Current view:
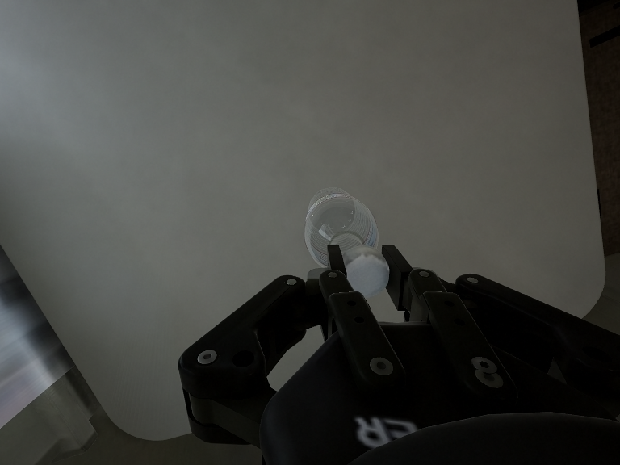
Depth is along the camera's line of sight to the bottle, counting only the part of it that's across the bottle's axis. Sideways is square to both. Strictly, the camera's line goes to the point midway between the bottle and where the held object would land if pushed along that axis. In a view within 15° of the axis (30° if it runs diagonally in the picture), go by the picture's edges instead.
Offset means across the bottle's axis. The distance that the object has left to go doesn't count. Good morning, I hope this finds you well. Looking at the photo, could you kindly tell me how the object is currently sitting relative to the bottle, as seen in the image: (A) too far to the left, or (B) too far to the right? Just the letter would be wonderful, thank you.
B

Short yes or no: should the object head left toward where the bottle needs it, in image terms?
Yes

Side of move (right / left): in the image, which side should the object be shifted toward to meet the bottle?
Left

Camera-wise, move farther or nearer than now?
Nearer
